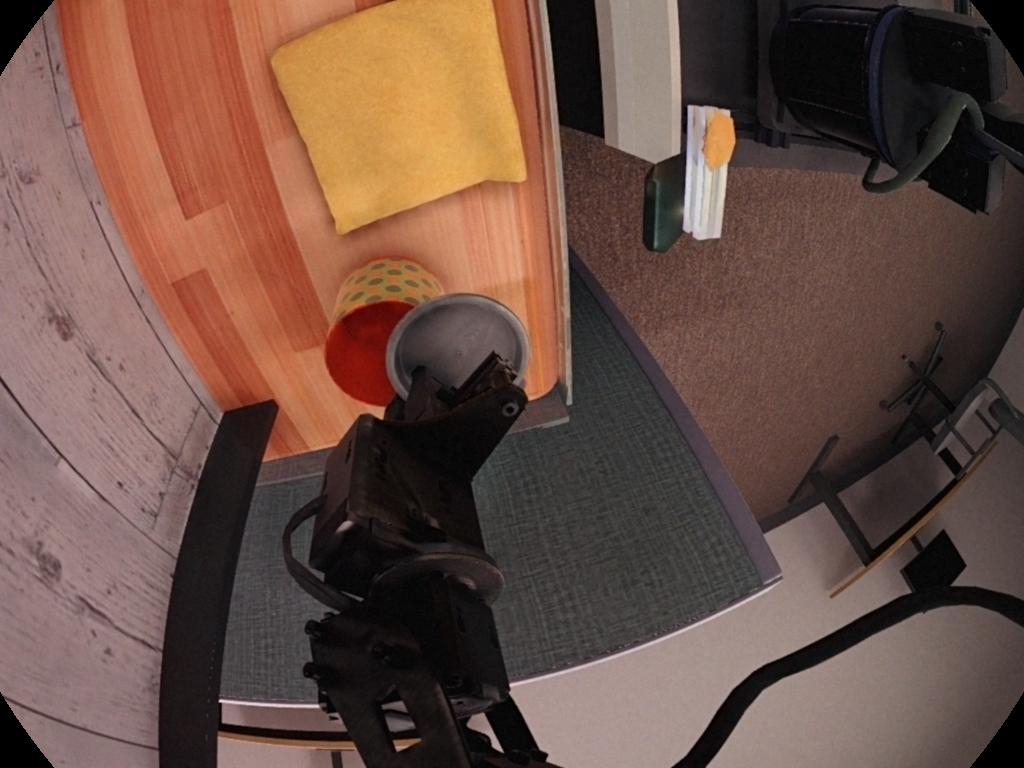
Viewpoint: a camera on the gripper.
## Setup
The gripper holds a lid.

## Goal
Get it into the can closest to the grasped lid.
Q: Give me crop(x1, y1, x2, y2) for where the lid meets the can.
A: crop(160, 90, 600, 530)
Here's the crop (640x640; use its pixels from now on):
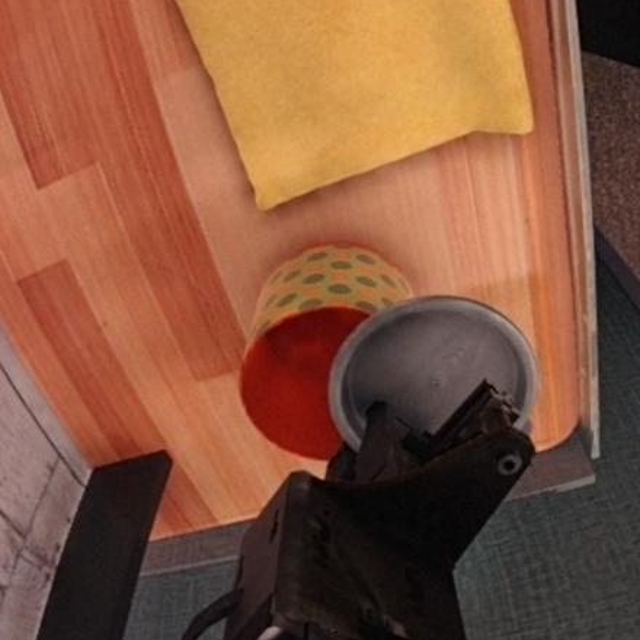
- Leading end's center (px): (433, 384)
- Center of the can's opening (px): (333, 391)
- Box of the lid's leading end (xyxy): [346, 304, 518, 452]
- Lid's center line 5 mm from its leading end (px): (434, 392)
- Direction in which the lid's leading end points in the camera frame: [-0.21, -0.59, 0.78]
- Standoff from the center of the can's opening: 6.4 mm
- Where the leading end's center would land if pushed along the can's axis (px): (430, 372)
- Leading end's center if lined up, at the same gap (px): (333, 403)
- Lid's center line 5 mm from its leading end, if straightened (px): (434, 393)

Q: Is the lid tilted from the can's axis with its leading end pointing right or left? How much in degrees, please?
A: 0.7° right

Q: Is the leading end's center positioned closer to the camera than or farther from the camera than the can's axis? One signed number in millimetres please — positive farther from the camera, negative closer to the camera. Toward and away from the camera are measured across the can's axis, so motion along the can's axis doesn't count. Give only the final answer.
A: -4.3

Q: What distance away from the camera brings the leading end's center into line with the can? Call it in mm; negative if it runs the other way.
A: 4.3

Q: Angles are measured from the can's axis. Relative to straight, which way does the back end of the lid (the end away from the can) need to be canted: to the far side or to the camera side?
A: Far side

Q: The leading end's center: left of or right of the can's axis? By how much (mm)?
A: 32.4 mm right

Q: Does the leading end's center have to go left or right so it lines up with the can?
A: Left
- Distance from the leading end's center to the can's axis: 32.7 mm
